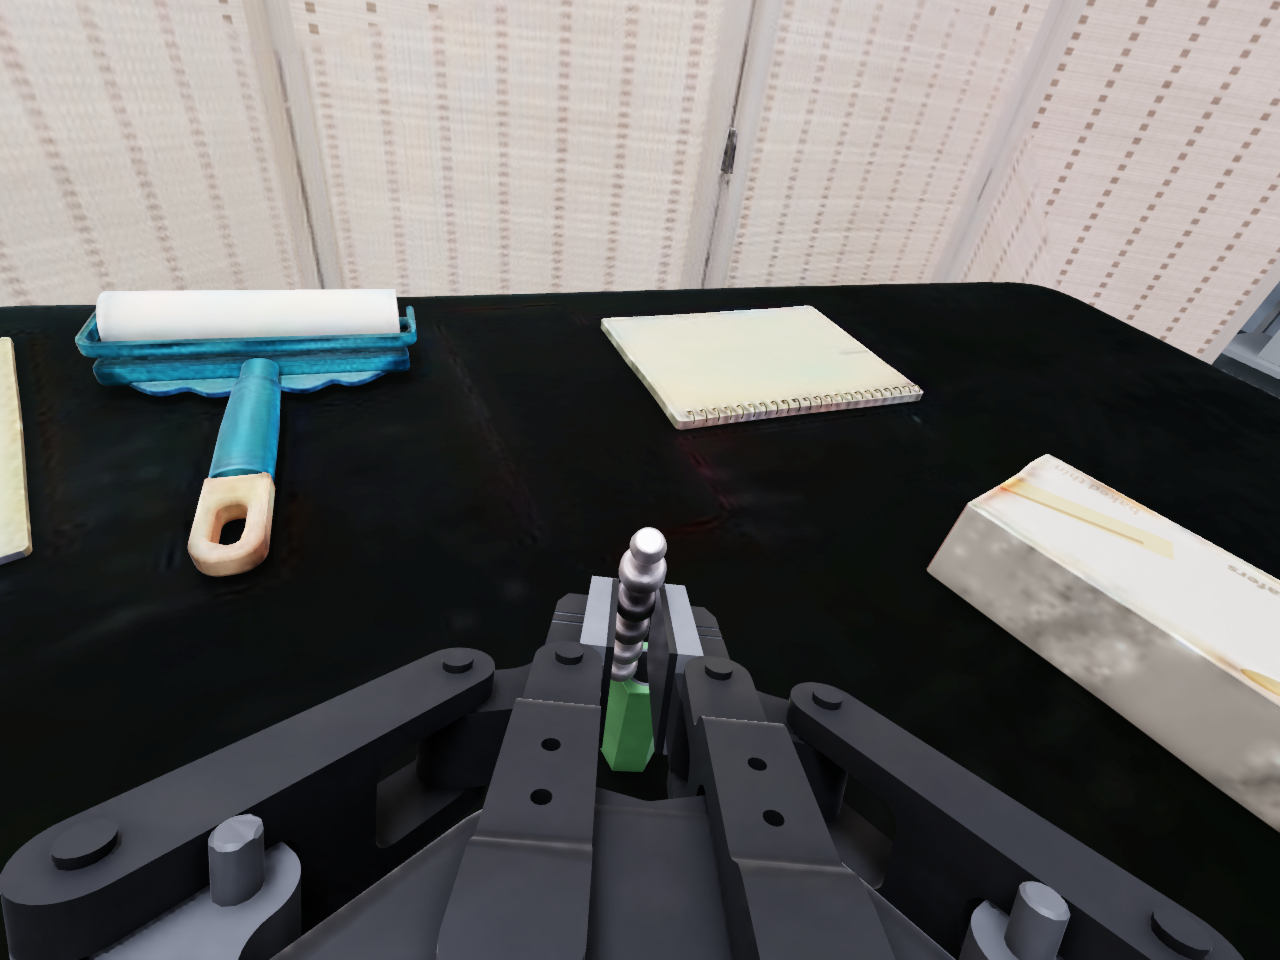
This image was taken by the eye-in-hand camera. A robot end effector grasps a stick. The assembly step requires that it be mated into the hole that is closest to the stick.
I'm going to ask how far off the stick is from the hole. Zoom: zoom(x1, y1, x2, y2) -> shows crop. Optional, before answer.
zoom(540, 550, 710, 720)
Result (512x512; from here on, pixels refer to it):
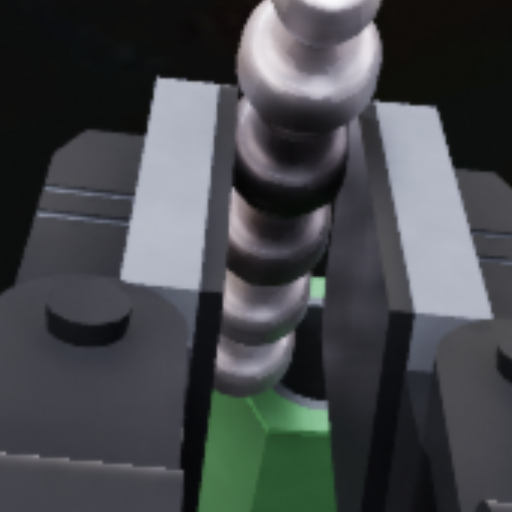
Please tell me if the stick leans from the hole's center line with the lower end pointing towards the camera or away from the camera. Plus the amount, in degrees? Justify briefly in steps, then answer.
If it were straight, the stick would be seen about 34° from end-on
It's seen about 19° from end-on
Its tail end leans 34 - 19 = 15° towards the camera, so its lower end points away from the camera
=> 15° away
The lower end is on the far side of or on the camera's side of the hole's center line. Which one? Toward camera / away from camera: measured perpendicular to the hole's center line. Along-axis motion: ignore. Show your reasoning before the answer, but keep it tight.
Lower end at [240, 347], hole at [318, 351]
Gap along the axis ≈ 3.5 mm
Pushed straight in, it lands at [237, 366]
Its miss has a component of 32.0 px towards the camera
Scale that way ≈ 8.16 px/mm
Offset = 32.0 / 8.16 = 3.9 mm
=> camera's side
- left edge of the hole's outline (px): [265, 339]
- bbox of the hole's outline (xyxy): [264, 304, 372, 400]
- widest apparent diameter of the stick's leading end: 104 px
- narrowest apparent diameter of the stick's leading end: 101 px
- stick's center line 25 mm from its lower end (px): [262, 257]
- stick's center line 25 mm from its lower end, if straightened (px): [269, 195]
